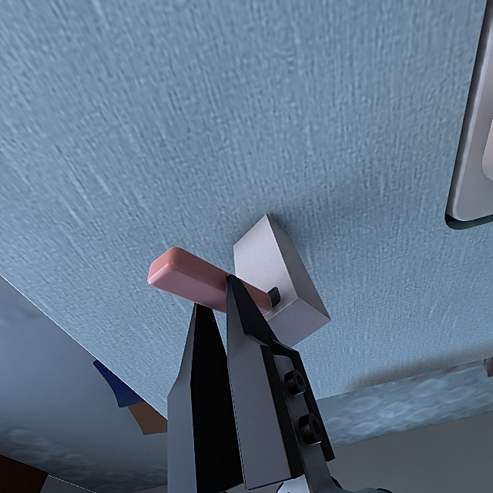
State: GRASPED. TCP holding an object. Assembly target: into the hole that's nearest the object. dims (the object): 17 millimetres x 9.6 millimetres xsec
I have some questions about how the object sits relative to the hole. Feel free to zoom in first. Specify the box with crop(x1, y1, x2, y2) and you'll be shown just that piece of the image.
crop(150, 210, 300, 360)
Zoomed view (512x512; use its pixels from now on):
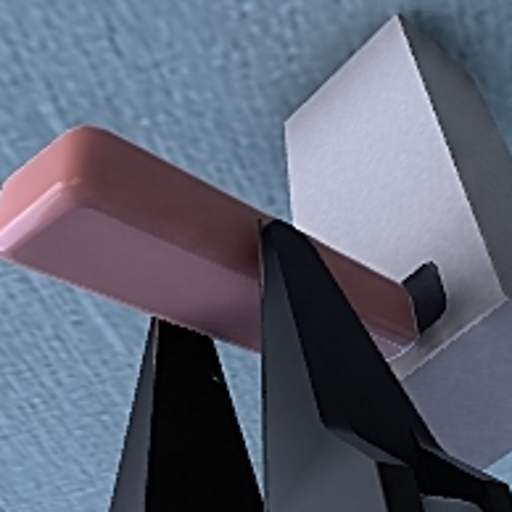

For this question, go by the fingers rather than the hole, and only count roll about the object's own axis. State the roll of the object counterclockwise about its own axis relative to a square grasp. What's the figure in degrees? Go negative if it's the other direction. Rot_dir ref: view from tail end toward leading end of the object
-7.0
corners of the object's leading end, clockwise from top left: (333, 329), (414, 289), (426, 348), (340, 387)
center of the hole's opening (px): (395, 318)

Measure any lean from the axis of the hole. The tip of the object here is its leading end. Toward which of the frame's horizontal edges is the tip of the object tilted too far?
Toward the top edge
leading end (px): (377, 338)

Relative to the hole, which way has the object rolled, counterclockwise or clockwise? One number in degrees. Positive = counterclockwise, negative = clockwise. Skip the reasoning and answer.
-11.0

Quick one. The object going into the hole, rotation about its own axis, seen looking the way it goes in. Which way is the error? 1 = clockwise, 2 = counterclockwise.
1

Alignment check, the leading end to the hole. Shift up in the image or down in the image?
up

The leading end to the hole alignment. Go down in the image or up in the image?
up
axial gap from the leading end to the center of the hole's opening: 1.4 mm

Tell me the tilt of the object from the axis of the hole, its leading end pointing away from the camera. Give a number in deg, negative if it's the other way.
12.3
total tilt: 13.2 deg
